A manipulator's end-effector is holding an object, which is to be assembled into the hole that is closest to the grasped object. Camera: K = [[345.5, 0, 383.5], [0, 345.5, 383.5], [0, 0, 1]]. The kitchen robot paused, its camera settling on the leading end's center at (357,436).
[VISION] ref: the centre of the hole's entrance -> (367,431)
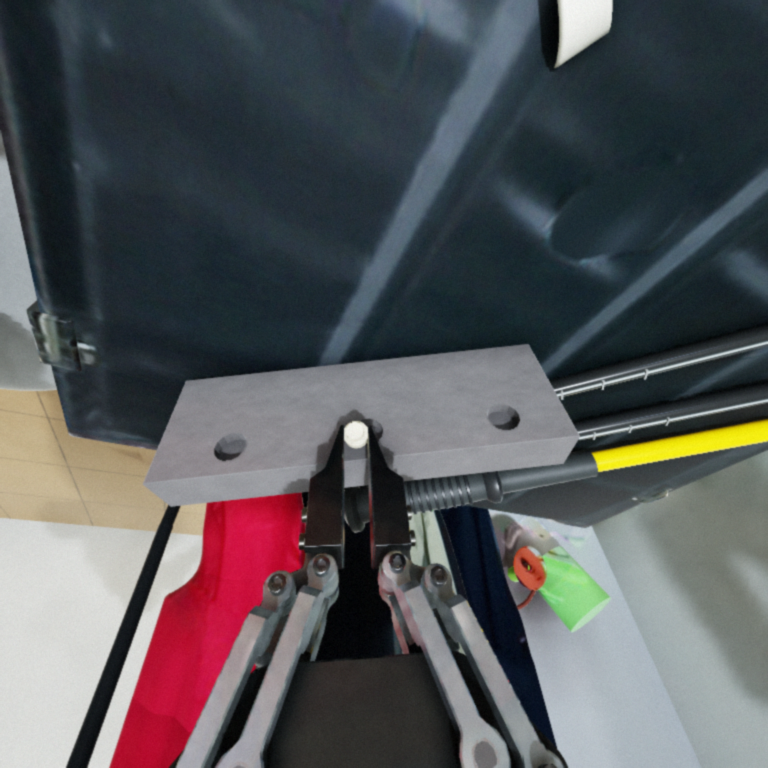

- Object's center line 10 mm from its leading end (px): (354,430)
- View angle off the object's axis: 16°
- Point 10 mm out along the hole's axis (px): (364,419)
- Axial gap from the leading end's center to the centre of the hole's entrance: 4.2 mm
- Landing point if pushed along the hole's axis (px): (358,441)

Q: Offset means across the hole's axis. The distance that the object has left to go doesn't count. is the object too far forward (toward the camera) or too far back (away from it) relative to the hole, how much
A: too far forward, 4.5 mm

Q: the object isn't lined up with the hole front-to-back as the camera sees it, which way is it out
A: forward, toward the camera

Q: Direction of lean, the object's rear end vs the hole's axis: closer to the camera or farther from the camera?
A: Closer

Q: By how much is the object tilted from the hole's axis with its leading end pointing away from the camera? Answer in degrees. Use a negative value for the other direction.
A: 19
